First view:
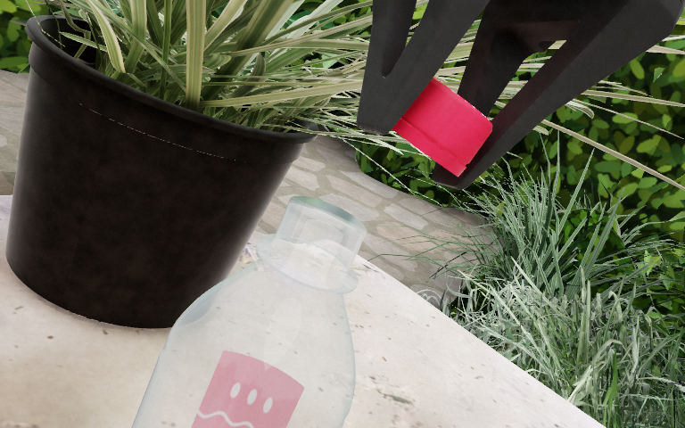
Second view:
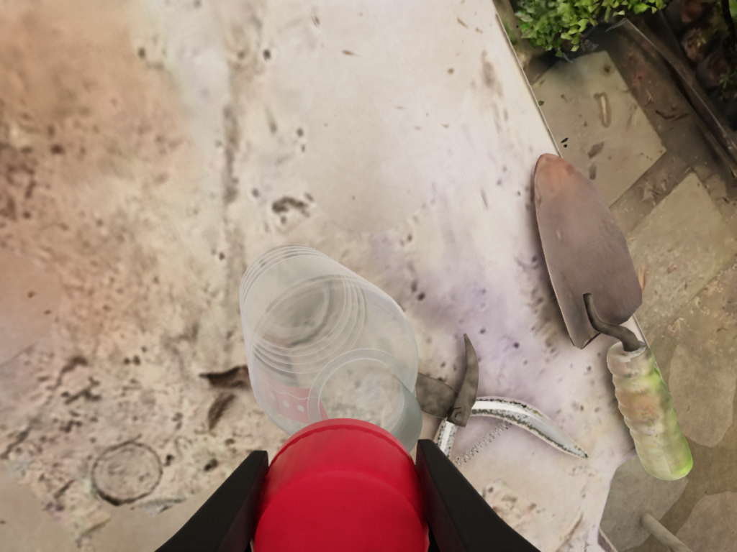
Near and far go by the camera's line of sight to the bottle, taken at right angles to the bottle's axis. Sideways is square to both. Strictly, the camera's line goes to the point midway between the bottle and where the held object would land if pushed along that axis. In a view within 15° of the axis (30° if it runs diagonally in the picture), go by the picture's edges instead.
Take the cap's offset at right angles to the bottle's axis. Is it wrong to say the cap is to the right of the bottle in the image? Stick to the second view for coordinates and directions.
Yes

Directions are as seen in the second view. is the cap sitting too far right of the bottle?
no

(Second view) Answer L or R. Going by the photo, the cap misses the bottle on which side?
L

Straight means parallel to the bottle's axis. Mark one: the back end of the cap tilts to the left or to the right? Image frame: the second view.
left

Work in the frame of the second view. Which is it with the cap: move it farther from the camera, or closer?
Move it farther from the camera, 8 mm.
